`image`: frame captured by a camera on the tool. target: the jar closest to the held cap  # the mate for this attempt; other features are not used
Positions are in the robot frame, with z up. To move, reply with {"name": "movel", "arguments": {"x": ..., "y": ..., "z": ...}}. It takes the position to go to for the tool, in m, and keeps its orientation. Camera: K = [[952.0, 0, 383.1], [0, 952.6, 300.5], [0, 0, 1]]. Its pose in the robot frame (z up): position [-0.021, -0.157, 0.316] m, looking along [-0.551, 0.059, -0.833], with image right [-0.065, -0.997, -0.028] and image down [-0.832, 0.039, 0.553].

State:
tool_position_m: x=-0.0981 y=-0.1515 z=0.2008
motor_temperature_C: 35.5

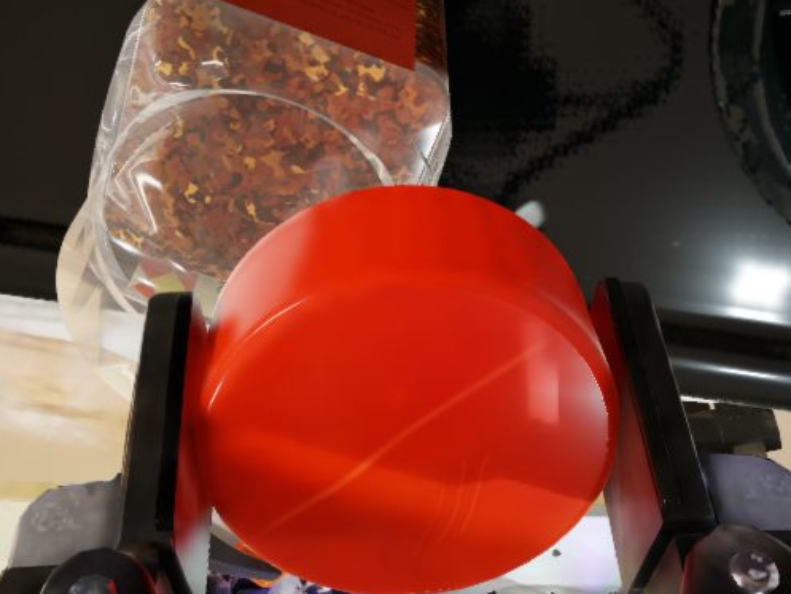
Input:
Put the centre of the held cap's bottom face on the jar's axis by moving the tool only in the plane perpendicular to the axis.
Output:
{"name": "movel", "arguments": {"x": -0.0917, "y": -0.1257, "z": 0.2008}}

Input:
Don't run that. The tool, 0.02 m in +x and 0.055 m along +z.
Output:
{"name": "movel", "arguments": {"x": -0.0781, "y": -0.1515, "z": 0.2558}}
